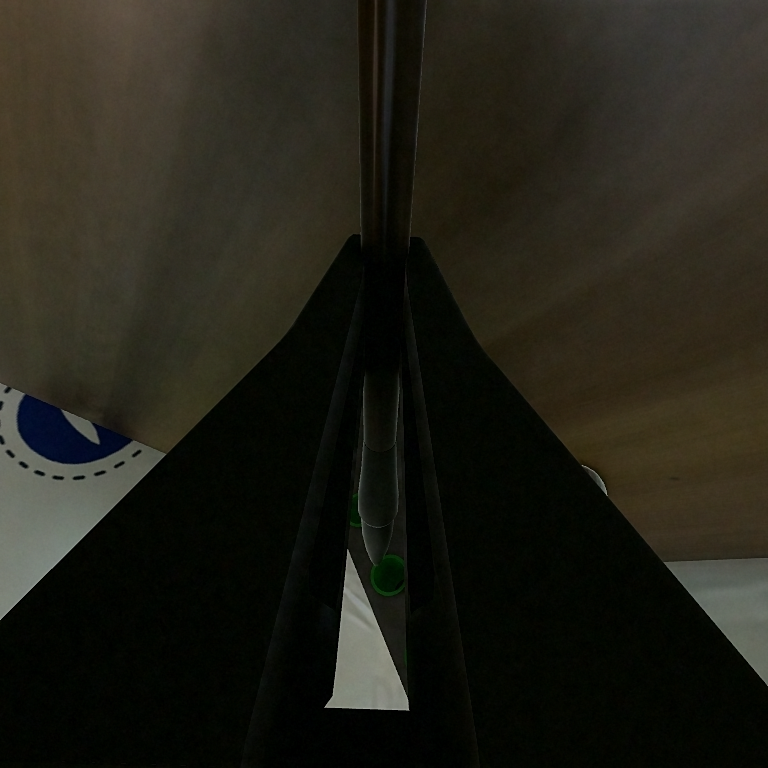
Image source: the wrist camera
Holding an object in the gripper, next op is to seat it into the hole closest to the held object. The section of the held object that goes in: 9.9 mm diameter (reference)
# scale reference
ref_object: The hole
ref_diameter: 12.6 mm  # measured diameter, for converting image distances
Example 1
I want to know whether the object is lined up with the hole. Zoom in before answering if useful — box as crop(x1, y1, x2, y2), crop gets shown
crop(300, 510, 430, 640)
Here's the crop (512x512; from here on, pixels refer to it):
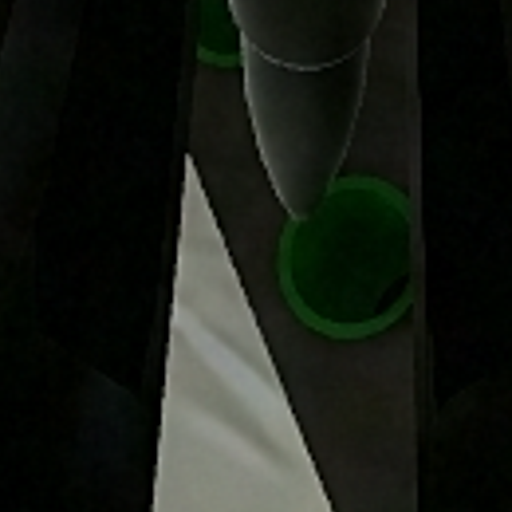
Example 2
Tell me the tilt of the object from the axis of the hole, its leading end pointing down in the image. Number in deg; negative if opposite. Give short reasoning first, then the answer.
Leading end at x=301, y=213
30 mm back along its center line: x=305, y=54
If it were straight, that would be at x=192, y=106
The difference has a component of 48.1 px up in the image
At about 12.65 px/mm, that's 48.1 / 12.65 = 3.8 mm
Its rear end leans asin(3.8 / 30) = 7° that way, so its leading end points down in the image
=> +7
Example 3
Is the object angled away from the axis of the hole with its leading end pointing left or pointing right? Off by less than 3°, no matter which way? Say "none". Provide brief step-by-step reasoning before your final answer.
Leading end at x=301, y=213
30 mm back along its center line: x=305, y=54
If it were straight, that would be at x=192, y=106
The difference has a component of 106.4 px right
At about 12.22 px/mm, that's 106.4 / 12.22 = 8.7 mm
Its rear end leans asin(8.7 / 30) = 17° that way, so its leading end points left
=> Left
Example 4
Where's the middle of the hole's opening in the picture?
x=351, y=254
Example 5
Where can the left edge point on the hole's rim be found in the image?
x=289, y=259
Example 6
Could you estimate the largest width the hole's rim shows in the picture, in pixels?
137 px
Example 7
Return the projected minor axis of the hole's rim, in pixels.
123 px
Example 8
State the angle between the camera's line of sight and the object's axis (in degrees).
23°
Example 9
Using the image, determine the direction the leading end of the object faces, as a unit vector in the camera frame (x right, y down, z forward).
[-0.02, 0.70, 0.71]
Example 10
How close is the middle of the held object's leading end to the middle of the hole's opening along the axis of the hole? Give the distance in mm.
16.0 mm
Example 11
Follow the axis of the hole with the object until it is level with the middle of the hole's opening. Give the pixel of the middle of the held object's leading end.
x=347, y=259
